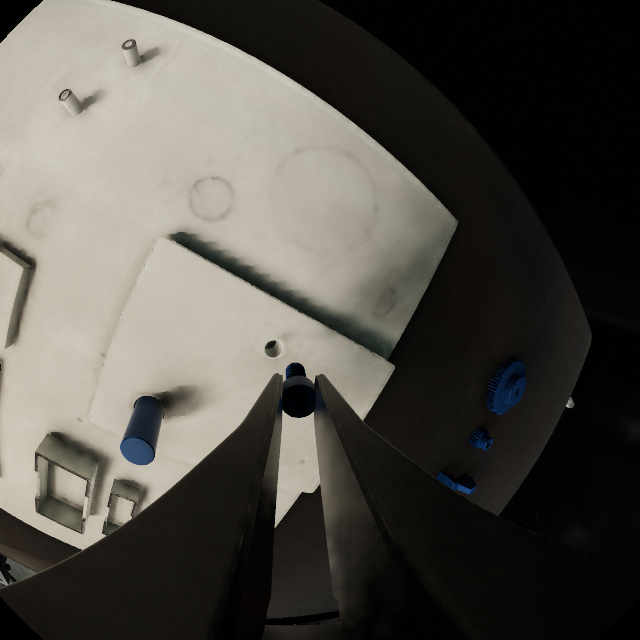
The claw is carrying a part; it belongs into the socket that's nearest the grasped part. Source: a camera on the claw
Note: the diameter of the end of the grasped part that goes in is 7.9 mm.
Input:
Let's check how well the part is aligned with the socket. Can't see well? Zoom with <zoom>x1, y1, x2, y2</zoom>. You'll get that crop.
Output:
<zoom>250, 320, 350, 420</zoom>
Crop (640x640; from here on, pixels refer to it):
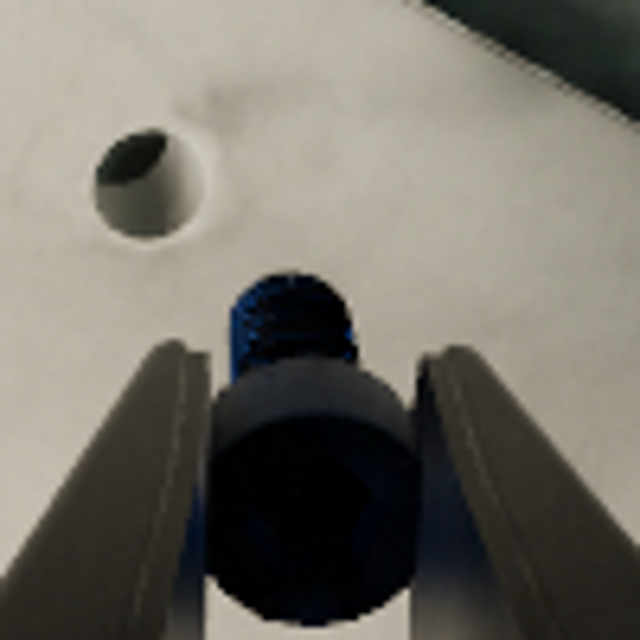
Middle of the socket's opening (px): [150, 186]
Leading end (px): [289, 326]
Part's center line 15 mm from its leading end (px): [301, 421]
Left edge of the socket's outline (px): [94, 192]
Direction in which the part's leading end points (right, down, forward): [-0.13, -0.19, 0.97]
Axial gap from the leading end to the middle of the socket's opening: 3.0 cm
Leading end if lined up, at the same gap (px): [249, 334]
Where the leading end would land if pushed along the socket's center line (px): [183, 179]

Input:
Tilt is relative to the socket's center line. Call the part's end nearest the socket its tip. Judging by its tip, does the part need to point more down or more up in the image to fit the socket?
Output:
up

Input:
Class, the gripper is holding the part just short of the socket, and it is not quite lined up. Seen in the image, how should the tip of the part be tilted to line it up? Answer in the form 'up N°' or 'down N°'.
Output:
up 3°

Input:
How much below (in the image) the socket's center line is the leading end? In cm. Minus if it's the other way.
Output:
0.0

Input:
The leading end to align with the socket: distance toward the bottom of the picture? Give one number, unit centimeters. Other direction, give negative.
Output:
0.0

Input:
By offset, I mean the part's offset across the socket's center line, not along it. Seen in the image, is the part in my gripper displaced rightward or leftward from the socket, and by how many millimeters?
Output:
Rightward, 3 mm

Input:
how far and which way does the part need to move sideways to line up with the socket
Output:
3 mm left
